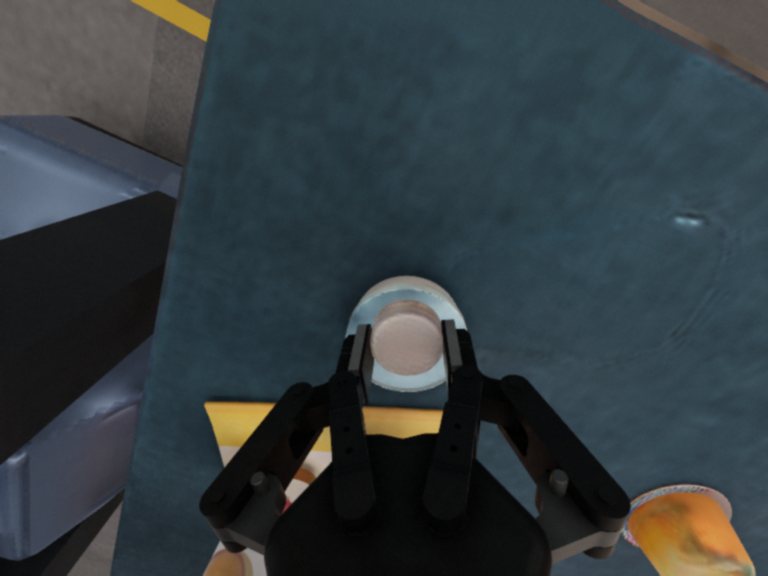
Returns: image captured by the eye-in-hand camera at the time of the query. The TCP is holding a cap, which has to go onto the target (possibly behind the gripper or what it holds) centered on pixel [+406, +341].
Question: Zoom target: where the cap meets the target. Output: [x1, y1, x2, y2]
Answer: [210, 150, 530, 470]
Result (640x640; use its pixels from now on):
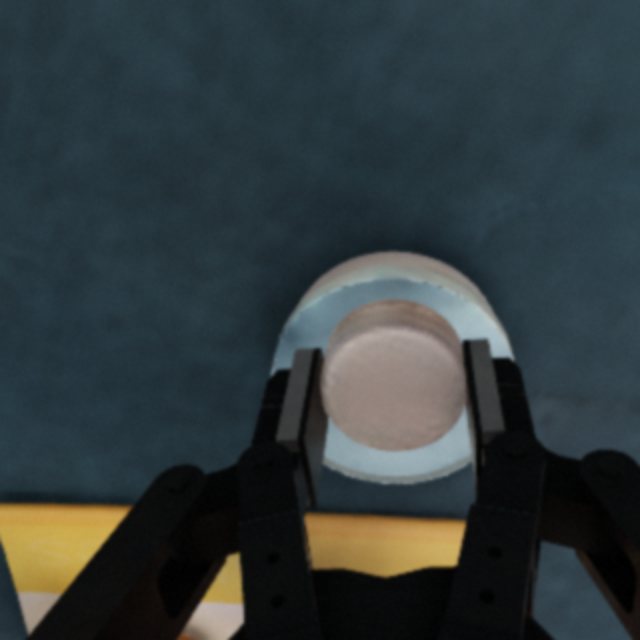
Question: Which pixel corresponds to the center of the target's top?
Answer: [392, 382]
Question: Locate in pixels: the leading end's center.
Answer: [394, 360]
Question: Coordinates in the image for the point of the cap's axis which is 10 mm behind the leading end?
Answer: [393, 379]
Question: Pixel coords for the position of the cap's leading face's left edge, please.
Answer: [325, 357]
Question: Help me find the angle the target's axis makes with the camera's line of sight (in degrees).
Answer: 34 degrees
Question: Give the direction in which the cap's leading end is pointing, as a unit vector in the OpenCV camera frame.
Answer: [0.08, -0.42, 0.91]
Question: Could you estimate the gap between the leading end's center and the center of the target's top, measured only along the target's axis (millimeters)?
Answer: 23.8 mm
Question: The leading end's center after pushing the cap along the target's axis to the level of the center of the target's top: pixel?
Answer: [395, 319]
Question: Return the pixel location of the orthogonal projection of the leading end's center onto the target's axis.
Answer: [391, 427]
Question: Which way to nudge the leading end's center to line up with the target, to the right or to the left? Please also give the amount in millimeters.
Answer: left, 0.5 mm
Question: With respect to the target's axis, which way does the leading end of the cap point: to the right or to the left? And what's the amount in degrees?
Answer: right, 1 degree
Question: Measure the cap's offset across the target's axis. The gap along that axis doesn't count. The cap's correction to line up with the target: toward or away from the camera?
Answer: Away
